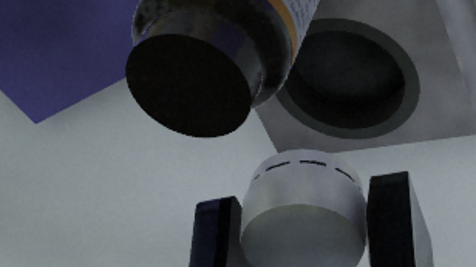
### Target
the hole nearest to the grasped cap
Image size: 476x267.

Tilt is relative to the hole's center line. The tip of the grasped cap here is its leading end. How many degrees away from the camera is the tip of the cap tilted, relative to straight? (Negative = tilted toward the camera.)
3°
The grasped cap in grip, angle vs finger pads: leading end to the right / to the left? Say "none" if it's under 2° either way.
none
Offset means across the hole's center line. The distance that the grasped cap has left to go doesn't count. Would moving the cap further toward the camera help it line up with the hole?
Yes
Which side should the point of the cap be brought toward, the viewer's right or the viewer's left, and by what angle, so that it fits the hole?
The viewer's right, 10°
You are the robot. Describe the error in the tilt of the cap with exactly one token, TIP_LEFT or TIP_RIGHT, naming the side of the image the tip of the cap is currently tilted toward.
TIP_LEFT
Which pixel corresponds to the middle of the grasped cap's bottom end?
(306, 190)
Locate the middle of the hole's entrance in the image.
(342, 82)
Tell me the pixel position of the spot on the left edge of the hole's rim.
(283, 62)
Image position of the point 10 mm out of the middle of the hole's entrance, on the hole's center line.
(332, 114)
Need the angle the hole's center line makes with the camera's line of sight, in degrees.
41
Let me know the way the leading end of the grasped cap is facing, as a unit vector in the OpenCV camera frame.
[0.06, -0.66, 0.74]
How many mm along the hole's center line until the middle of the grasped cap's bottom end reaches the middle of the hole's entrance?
28.6 mm
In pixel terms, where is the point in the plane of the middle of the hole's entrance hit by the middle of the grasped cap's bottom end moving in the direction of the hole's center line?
(339, 91)
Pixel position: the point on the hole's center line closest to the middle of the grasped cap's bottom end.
(310, 181)
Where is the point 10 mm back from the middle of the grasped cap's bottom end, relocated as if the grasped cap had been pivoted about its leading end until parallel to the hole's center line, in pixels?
(292, 231)
